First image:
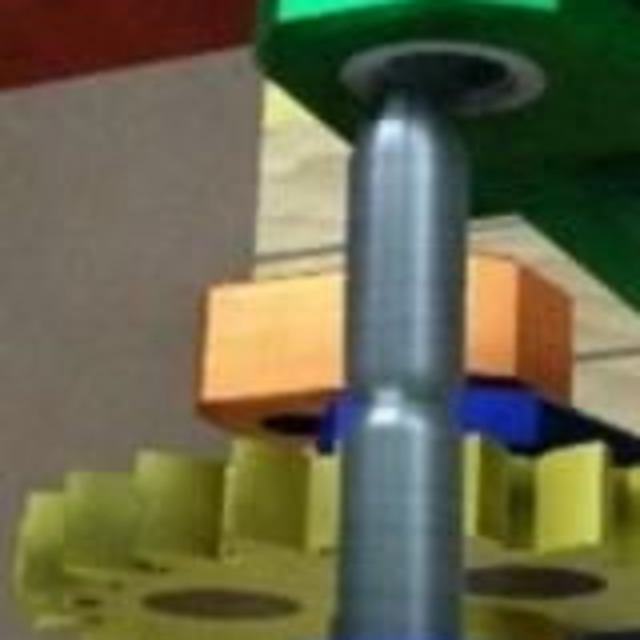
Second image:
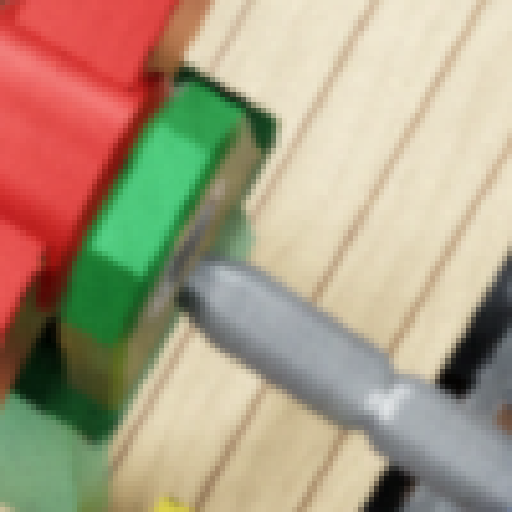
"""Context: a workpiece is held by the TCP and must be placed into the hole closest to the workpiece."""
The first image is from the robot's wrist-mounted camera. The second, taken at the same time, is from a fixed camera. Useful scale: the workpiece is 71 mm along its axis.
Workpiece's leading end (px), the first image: (409,98)
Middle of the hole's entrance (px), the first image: (443,77)
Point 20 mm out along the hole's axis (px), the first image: (431,414)
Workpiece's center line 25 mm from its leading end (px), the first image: (401,534)
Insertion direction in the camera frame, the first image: [0.01, -0.92, 0.39]
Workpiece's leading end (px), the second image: (188,275)
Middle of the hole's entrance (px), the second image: (186,248)
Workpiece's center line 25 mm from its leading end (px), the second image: (451,449)
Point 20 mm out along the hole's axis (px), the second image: (406,378)
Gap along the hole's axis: 1.2 mm
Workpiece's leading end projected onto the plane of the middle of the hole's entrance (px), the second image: (174,267)
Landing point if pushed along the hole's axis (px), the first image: (410,78)

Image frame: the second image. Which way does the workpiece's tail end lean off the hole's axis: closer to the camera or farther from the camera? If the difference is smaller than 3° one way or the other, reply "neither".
Farther

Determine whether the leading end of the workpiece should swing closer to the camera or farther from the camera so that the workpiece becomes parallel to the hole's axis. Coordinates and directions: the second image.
Farther

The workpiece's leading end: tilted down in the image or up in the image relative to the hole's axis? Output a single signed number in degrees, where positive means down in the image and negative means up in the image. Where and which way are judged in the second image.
-3

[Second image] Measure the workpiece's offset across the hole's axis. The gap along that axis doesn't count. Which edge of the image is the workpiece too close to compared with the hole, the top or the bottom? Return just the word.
bottom

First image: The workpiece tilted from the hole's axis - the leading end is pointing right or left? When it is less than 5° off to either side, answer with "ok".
ok
